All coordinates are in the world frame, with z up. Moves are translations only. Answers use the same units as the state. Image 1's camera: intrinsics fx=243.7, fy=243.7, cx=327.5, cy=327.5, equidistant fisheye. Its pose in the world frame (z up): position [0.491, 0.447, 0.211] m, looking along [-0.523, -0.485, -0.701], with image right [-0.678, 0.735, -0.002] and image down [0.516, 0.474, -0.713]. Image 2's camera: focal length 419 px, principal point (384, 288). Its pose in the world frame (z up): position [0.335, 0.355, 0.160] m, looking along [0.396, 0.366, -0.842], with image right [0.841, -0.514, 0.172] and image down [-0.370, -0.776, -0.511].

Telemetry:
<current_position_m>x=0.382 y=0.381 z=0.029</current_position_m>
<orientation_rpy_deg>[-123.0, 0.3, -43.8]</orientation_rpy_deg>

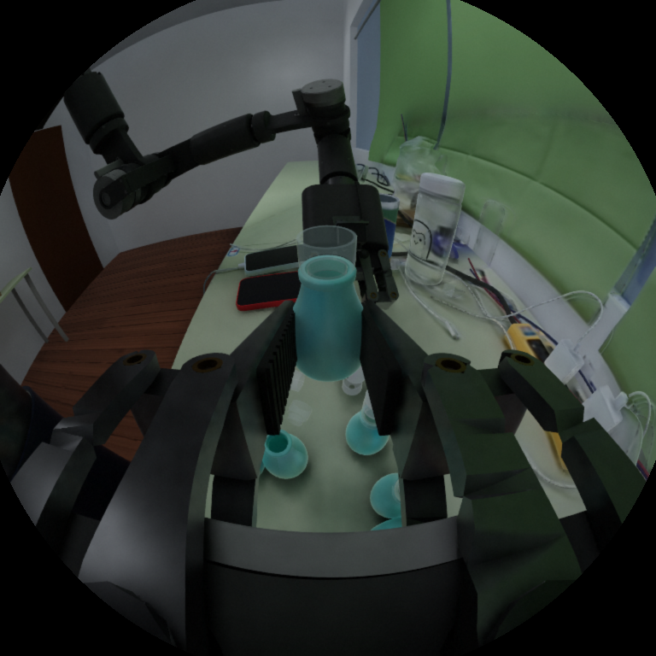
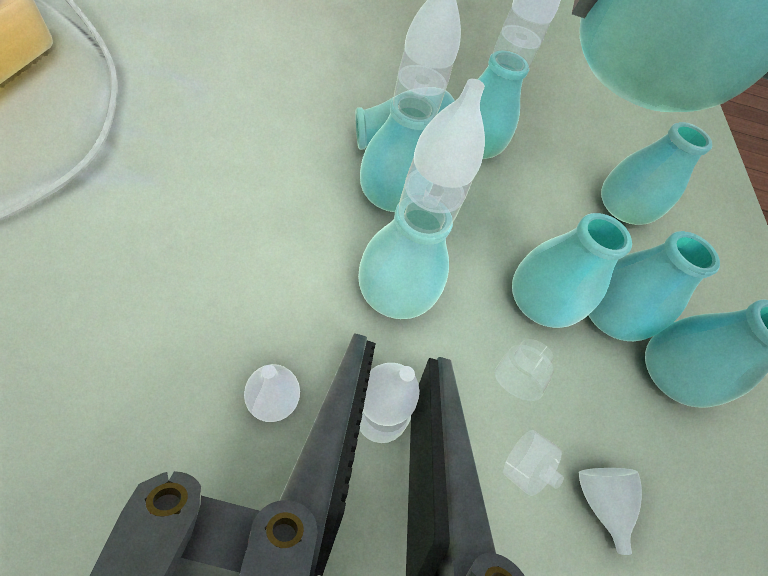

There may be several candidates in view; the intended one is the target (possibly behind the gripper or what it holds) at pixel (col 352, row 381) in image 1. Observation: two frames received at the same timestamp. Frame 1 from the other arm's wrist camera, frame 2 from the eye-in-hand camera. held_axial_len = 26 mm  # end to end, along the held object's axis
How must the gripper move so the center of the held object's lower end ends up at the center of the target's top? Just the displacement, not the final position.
x=0.001 y=-0.002 z=-0.011

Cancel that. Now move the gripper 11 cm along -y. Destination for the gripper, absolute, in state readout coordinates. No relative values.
x=0.382 y=0.271 z=0.029
